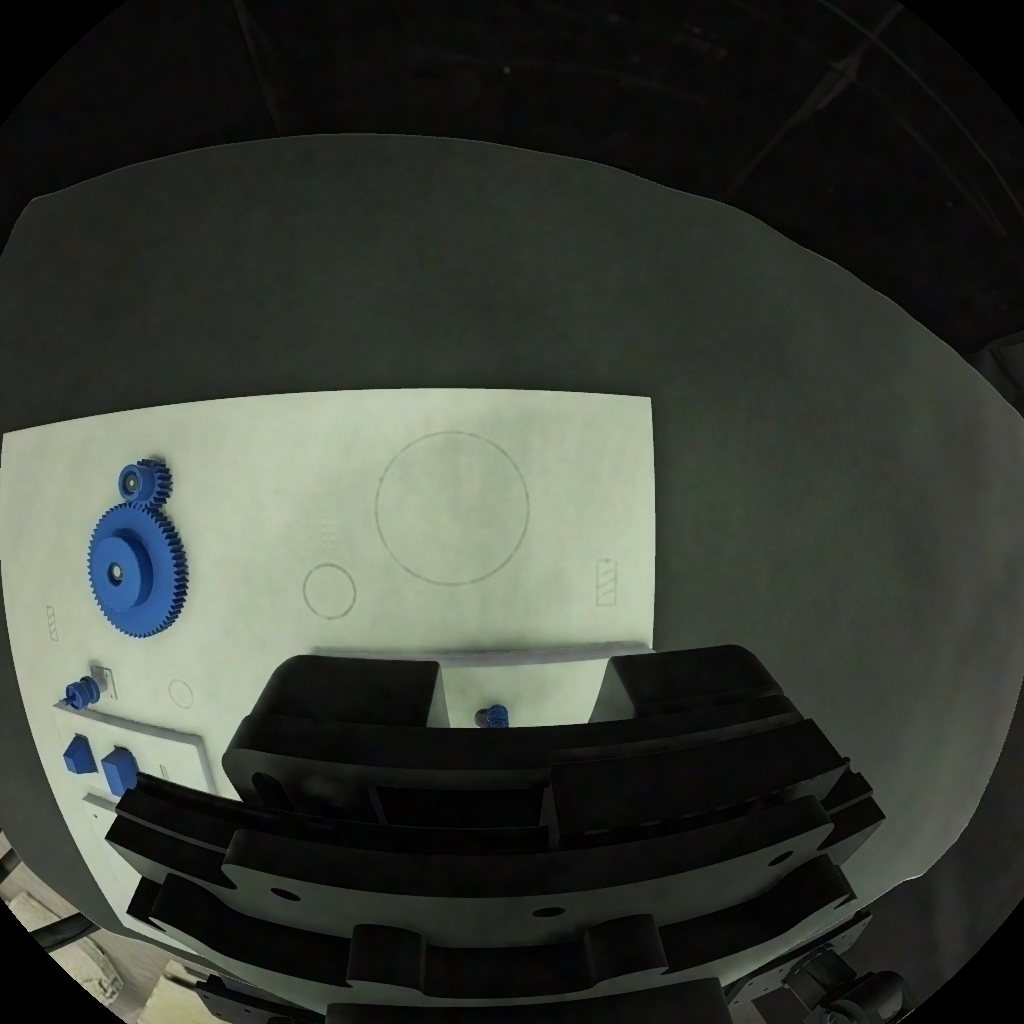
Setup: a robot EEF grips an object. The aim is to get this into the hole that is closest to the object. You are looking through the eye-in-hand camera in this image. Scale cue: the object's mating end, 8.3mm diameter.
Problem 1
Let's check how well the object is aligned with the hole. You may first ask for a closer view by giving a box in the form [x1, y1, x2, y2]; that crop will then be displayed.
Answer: [450, 650, 550, 750]
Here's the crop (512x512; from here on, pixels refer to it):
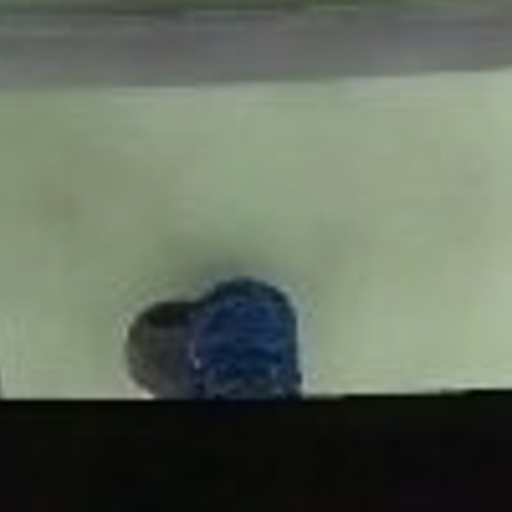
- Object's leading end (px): (241, 319)
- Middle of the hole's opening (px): (180, 351)
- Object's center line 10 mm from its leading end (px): (245, 387)
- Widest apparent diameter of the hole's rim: 114 px
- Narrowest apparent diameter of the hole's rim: 99 px
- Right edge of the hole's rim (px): (237, 340)
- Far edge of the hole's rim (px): (191, 399)
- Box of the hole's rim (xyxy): [123, 301, 237, 400]
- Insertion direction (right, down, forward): [-0.13, 0.01, 0.99]
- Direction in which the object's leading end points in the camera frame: [-0.05, -0.09, 0.99]
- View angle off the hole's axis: 27°
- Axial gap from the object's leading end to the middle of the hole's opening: 1.5 mm
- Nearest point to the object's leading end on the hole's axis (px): (182, 359)
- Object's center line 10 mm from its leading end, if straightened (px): (255, 375)
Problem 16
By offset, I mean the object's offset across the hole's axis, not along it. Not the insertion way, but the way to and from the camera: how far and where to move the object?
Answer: 2.5 mm farther from the camera
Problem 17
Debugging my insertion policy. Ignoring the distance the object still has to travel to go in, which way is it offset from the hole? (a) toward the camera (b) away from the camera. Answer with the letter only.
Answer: a
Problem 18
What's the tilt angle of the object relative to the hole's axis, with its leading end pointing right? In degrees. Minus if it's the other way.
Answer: +5
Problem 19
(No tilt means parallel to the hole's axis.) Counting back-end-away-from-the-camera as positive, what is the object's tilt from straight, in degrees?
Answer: 5 degrees
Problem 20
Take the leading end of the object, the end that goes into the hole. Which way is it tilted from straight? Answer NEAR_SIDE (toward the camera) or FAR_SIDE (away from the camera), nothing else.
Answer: NEAR_SIDE
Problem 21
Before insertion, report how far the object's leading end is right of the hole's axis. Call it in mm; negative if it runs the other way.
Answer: +5.2
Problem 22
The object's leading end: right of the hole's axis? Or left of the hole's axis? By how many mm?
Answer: 5.2 mm right
